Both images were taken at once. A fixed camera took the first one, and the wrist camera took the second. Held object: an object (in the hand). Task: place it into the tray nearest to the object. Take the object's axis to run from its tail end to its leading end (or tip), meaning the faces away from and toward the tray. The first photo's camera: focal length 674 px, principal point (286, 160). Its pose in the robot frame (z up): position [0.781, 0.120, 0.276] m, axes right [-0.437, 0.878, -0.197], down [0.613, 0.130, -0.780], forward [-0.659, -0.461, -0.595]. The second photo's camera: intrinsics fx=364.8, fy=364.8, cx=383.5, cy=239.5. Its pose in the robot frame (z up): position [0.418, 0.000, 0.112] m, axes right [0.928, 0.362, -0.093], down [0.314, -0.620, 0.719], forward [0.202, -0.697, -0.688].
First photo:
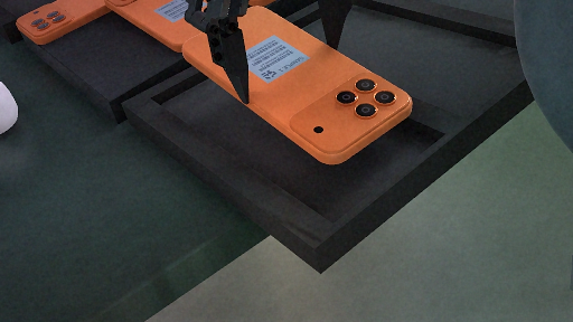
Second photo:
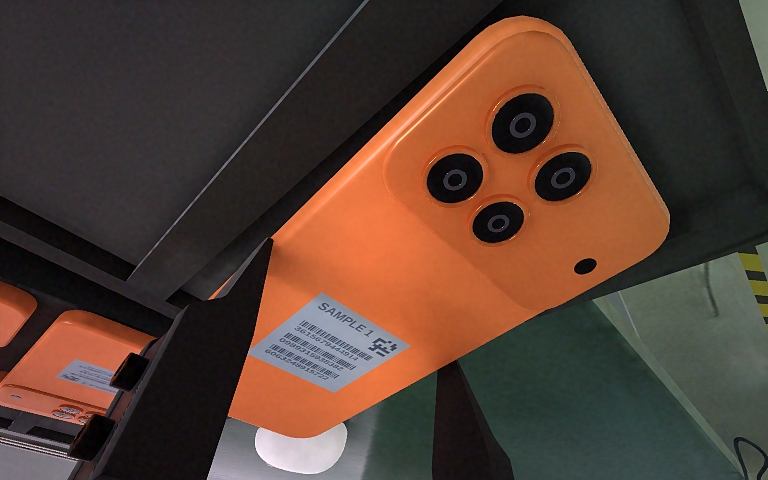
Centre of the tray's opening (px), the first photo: (281, 116)
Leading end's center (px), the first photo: (290, 81)
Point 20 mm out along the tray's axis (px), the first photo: (275, 93)
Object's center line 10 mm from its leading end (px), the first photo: (289, 69)
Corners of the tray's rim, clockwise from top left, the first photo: (148, 100), (247, 46), (450, 138), (332, 223)
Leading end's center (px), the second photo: (369, 298)
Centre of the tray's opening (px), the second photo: (388, 263)
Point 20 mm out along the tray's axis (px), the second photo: (384, 305)
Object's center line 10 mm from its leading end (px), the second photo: (370, 322)
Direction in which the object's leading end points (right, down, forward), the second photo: [-0.05, -0.62, 0.78]
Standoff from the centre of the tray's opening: 25 mm
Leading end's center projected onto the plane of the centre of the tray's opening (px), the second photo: (377, 242)
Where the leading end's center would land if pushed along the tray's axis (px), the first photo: (297, 111)
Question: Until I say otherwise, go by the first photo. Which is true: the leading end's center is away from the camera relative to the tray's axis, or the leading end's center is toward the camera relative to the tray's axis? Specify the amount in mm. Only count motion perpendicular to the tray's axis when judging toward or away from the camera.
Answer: 2 mm away
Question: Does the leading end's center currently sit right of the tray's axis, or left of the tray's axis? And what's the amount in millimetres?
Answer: 12 mm right
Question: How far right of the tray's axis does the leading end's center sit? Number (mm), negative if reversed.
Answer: +12
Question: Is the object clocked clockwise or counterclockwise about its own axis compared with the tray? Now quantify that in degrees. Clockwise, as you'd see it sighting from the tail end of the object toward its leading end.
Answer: 1° counterclockwise
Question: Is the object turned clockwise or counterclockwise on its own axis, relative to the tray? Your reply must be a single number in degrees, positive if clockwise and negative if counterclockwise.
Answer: -1
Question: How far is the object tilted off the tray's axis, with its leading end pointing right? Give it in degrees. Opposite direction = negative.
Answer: -6
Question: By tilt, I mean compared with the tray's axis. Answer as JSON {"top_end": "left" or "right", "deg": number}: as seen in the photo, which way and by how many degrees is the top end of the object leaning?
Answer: {"top_end": "right", "deg": 6}
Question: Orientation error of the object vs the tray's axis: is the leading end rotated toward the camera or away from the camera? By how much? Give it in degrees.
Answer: 10° away
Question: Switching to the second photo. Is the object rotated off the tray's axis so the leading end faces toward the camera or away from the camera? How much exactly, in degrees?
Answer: 9° away
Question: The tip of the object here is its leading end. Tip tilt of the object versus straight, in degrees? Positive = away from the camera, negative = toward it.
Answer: +9°
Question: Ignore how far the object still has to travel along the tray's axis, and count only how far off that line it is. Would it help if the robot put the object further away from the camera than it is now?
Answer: Yes
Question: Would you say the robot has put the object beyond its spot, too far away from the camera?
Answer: No
